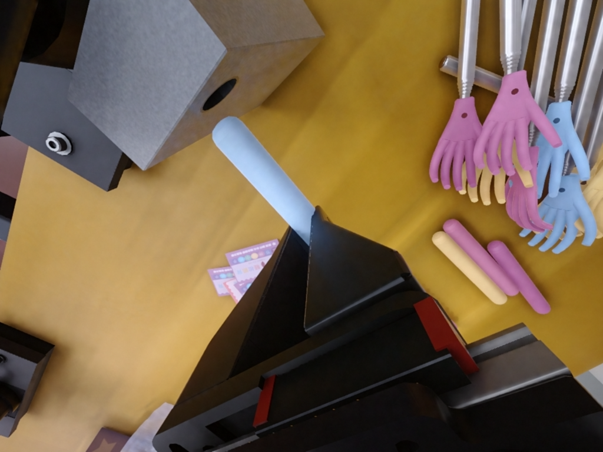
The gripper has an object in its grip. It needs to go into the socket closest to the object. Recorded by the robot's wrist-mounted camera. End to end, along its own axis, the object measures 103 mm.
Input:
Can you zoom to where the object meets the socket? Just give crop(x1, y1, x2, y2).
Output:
crop(150, 30, 330, 210)
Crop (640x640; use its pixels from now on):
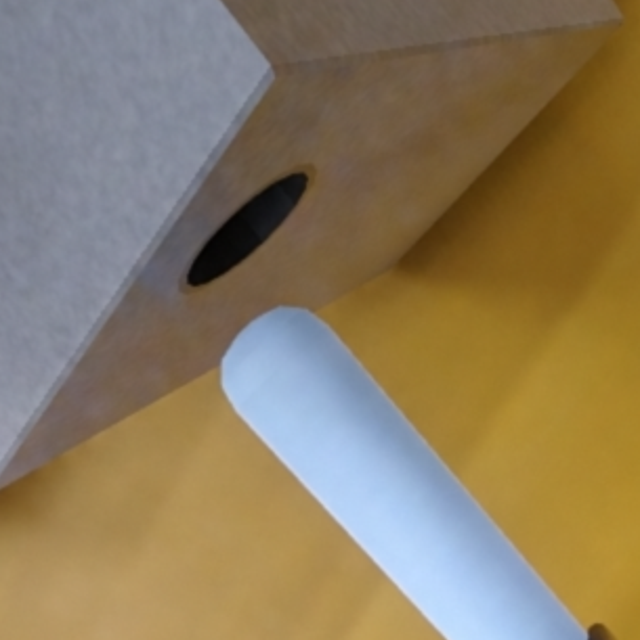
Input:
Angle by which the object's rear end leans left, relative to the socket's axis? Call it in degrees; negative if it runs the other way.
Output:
0
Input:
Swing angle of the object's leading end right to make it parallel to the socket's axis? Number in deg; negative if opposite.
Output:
0
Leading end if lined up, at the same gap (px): (293, 285)
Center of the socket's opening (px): (247, 231)
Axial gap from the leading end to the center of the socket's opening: 7 mm
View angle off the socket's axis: 77°
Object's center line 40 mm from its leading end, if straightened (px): (491, 609)
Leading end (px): (247, 327)
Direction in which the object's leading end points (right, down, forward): [-0.62, -0.69, -0.37]
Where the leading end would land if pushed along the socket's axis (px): (200, 274)
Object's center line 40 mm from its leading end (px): (490, 603)
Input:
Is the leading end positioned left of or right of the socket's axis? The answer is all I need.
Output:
Left
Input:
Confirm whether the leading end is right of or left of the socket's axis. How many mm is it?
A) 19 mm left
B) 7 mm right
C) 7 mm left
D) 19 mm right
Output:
C
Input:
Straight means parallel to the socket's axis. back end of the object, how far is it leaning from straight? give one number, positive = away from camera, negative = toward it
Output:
+4°
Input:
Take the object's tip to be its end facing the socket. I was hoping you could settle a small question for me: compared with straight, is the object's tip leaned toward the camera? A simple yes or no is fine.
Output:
Yes
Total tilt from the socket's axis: 4°
